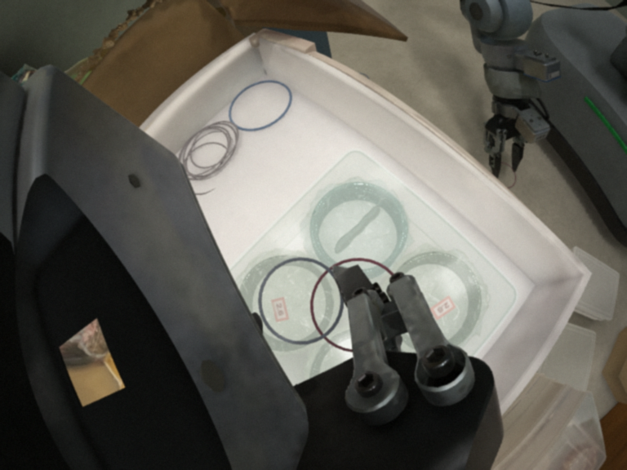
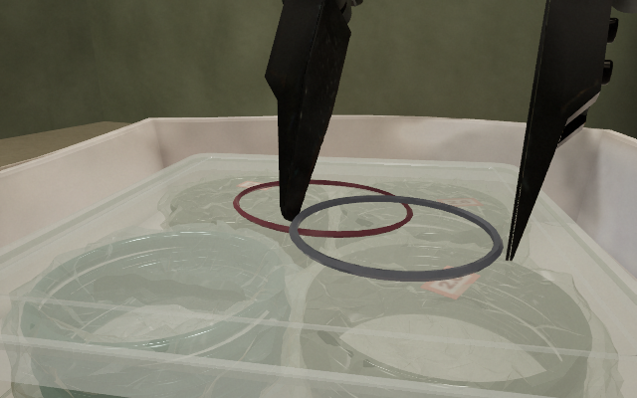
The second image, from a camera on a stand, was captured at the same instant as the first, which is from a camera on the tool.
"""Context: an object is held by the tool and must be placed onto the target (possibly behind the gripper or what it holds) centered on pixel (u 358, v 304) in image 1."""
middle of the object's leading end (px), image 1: x=299, y=300
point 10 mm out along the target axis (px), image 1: x=357, y=303
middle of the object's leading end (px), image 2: x=392, y=233
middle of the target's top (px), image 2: x=319, y=208
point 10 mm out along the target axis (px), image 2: x=319, y=176
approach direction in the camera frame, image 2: [0.00, 0.95, 0.31]
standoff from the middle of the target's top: 3.4 mm
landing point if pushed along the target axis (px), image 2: x=391, y=246
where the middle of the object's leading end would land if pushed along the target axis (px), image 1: x=301, y=301
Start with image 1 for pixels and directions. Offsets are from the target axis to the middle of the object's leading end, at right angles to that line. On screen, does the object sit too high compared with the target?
Yes
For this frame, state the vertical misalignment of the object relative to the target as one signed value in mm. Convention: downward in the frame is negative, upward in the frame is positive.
+2.1 mm
